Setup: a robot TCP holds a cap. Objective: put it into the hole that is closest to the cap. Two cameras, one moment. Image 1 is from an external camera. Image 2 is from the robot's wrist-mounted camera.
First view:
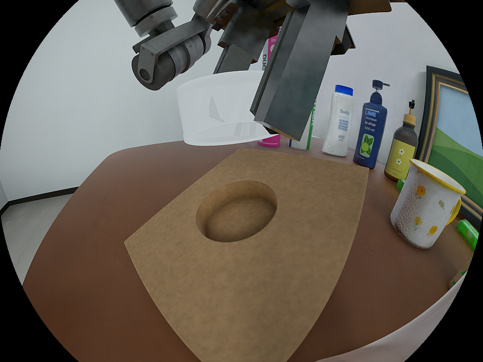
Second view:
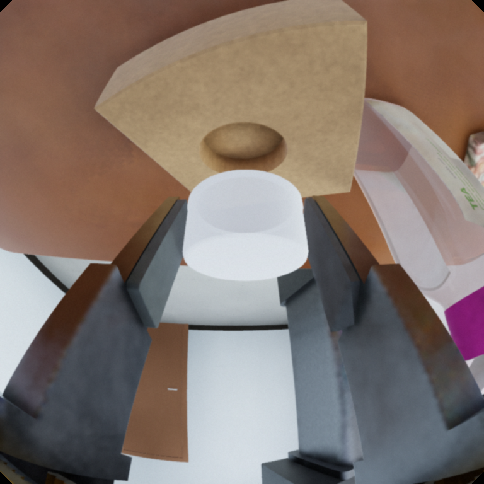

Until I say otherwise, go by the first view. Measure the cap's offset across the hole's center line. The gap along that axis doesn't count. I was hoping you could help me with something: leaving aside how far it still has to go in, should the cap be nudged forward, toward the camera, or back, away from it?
forward
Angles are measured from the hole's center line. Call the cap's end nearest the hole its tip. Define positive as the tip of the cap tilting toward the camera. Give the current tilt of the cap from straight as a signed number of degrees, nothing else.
4.1
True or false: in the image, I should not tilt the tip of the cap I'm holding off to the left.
True
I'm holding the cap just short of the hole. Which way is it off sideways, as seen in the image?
Right.
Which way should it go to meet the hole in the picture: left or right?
Left
